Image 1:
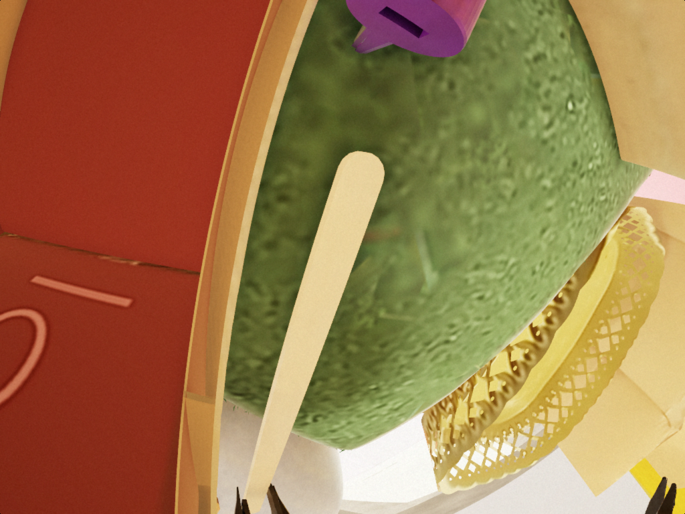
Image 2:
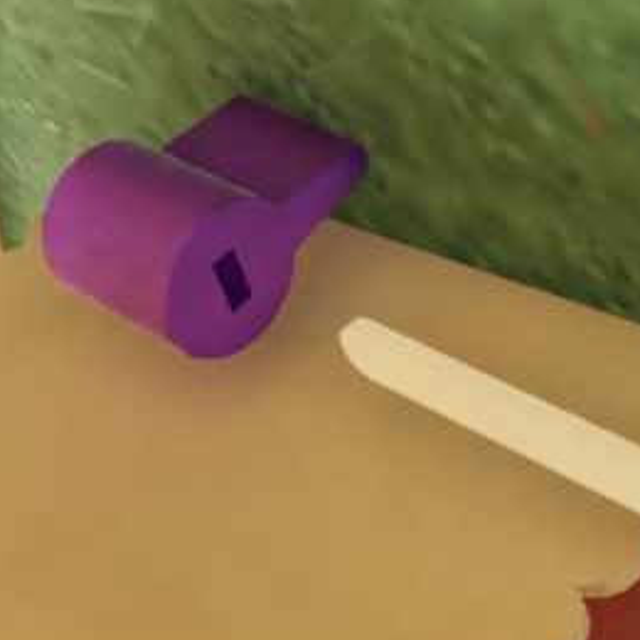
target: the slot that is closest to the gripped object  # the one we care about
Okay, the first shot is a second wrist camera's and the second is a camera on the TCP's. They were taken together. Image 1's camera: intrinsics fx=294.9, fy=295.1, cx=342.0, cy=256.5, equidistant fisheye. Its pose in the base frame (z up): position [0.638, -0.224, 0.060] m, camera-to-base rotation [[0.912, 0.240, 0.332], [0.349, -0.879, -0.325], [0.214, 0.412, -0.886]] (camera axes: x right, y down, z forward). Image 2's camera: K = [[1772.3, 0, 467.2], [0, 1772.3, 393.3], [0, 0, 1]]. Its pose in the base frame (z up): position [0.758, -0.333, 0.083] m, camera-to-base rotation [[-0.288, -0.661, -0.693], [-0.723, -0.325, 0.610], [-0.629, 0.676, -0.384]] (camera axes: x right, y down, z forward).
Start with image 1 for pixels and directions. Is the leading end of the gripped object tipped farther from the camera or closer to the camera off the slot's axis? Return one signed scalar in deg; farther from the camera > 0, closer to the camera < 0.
1
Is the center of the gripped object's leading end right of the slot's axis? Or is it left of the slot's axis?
right
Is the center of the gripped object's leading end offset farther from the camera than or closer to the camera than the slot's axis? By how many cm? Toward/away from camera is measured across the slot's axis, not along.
closer, 0.07 cm
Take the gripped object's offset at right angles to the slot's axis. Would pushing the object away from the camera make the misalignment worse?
No
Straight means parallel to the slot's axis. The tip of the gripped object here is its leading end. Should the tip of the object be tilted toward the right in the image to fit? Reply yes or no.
yes
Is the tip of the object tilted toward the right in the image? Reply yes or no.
no
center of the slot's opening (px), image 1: (403, 22)
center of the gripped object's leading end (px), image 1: (368, 152)
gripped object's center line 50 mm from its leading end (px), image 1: (278, 419)
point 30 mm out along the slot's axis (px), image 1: (309, 214)
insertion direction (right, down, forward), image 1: [0.42, -0.86, -0.30]
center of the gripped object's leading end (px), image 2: (348, 338)
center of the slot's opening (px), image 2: (232, 280)
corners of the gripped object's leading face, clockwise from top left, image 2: (333, 324), (348, 312), (363, 353), (348, 364)
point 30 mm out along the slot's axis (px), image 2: (452, 392)
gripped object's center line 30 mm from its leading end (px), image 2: (584, 453)
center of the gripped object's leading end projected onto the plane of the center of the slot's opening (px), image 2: (211, 268)
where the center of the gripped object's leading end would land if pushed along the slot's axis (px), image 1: (428, 32)
